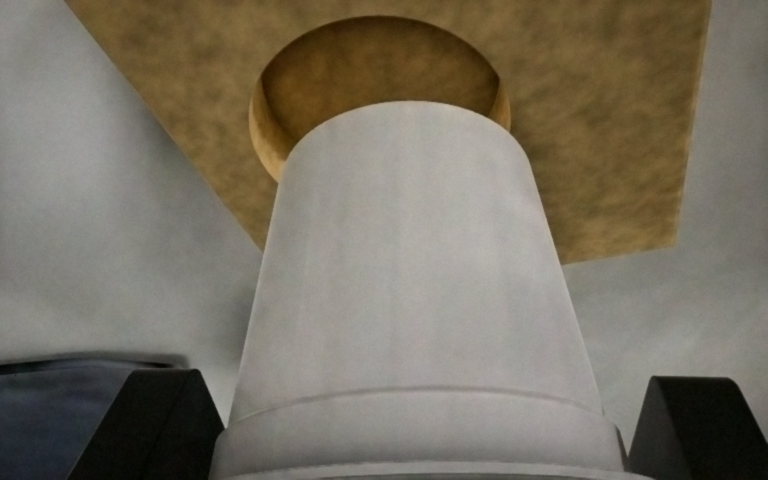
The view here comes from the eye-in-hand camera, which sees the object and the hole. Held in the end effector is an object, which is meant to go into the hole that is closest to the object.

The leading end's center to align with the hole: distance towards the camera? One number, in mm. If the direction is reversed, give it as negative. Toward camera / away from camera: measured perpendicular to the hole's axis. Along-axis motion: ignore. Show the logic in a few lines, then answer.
Leading end at [404, 190], hole at [379, 137]
Gap along the axis ≈ 15.9 mm
Pushed straight in, it lands at [402, 122]
Its miss has a component of 14.7 px nearer to the camera
Scale that way ≈ 4.59 px/mm
Offset = 14.7 / 4.59 = 3.2 mm
Answer: -3.2
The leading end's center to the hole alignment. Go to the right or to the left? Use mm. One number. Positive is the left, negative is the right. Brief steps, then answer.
Leading end at [404, 190], hole at [379, 137]
Gap along the axis ≈ 15.9 mm
Pushed straight in, it lands at [402, 122]
Its miss has a component of 23.3 px to the right
Scale that way ≈ 5.84 px/mm
Offset = 23.3 / 5.84 = 4.0 mm
Answer: 4.0
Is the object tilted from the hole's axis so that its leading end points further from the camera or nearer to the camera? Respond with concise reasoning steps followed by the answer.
If it were straight, the object would be seen about 46° from end-on
It's seen about 52° from end-on
Its tail end leans 52 - 46 = 6° further from the camera, so its leading end points nearer to the camera
Answer: nearer
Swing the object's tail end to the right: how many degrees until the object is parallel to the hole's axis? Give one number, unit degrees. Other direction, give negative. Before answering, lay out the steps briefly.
Leading end at [404, 190]
30 mm back along its center line: [412, 385]
If it were straight, that would be at [409, 375]
The difference has a component of 3.4 px to the right
At about 8.45 px/mm, that's 3.4 / 8.45 = 0.4 mm
Its tail end leans asin(0.4 / 30) = 1° that way, so its leading end points to the left
Answer: -1
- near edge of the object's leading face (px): [407, 95]
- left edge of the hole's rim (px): [251, 138]
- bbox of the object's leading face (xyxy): [280, 95, 530, 255]
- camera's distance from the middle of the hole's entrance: 9.7 cm
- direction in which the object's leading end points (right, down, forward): [-0.01, -0.83, 0.55]
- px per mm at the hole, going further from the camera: 4.5
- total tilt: 6 deg
